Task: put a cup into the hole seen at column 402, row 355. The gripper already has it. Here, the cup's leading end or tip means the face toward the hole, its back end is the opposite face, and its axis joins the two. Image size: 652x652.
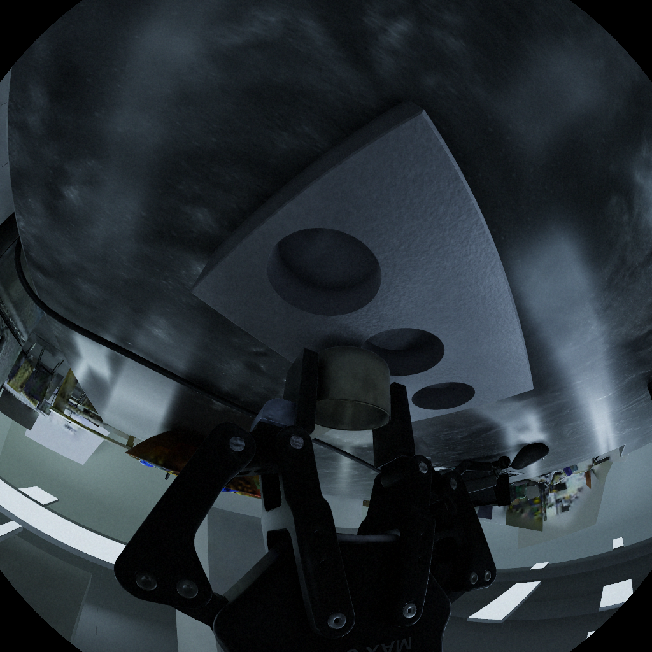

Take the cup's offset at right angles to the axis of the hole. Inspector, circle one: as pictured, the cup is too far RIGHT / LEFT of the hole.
Left

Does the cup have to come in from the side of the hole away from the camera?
Yes
